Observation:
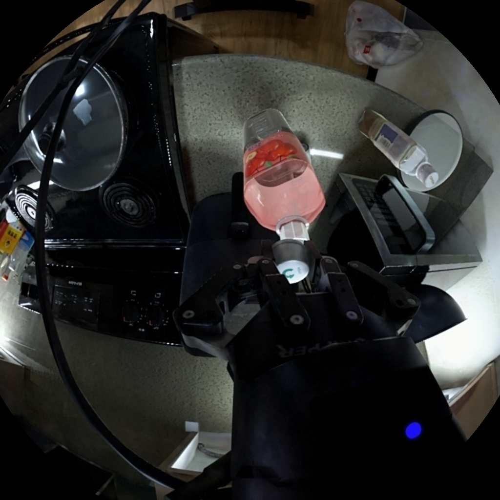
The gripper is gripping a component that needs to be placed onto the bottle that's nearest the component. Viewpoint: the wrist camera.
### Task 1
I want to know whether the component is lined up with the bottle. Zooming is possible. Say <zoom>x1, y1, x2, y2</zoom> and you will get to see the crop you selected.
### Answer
<zoom>240, 200, 340, 300</zoom>
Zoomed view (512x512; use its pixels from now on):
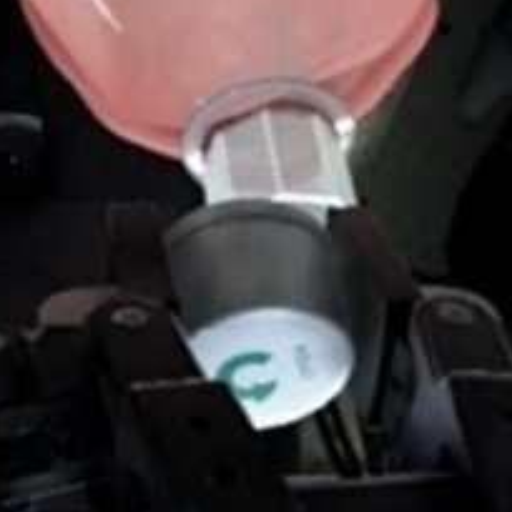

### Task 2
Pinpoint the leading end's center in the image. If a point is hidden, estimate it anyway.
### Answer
[241, 265]

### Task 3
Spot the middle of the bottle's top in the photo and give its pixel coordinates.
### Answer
[288, 240]

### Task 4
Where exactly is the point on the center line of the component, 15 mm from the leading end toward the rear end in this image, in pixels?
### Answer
[253, 333]

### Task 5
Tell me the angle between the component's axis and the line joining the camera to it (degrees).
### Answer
47°

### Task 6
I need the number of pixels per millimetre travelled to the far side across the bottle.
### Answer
3.3

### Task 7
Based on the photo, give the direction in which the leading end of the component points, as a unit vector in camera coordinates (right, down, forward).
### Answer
[0.00, -0.71, 0.71]

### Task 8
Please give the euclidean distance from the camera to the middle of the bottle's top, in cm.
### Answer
17.9 cm

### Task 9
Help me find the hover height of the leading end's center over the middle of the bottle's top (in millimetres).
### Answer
6 mm

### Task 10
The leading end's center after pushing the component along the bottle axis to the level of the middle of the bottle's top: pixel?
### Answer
[237, 237]

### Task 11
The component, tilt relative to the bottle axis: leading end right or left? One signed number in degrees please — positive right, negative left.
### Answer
-1

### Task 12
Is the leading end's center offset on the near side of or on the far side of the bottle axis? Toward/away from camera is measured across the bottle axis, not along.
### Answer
near side

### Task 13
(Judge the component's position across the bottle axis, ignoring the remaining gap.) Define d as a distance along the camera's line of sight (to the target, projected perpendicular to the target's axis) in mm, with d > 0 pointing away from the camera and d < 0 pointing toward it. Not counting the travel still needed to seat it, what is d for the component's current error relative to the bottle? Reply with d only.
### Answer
-4

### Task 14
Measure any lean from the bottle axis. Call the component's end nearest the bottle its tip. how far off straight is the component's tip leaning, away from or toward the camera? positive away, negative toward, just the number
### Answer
+9°
